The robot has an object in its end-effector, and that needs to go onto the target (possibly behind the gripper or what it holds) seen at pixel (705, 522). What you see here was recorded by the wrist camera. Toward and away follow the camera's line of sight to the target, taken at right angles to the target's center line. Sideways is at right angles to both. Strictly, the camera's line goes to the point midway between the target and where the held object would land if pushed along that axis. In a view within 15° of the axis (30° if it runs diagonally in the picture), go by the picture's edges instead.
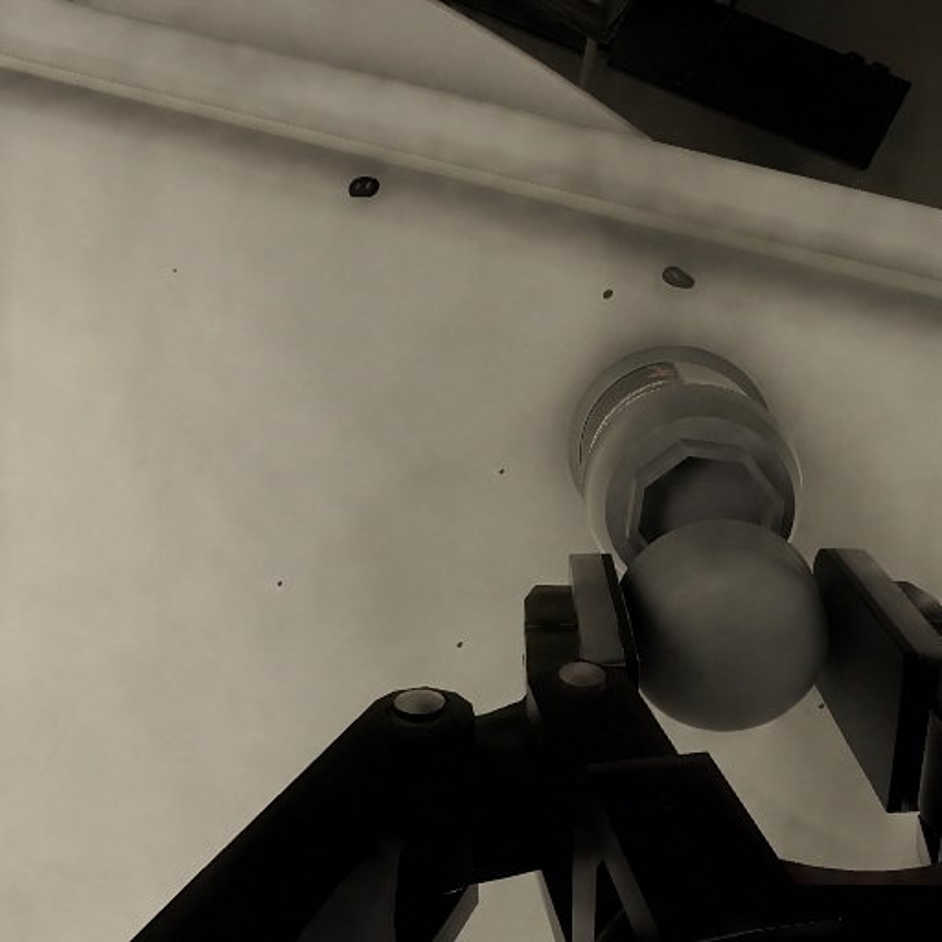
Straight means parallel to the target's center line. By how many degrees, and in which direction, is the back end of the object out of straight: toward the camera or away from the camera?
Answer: 8°, away from the camera
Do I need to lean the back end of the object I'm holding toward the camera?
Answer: Yes.
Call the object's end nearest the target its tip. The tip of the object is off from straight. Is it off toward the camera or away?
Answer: toward
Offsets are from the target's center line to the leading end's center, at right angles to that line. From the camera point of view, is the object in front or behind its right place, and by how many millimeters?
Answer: Behind, 11 mm
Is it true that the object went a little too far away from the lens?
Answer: Yes
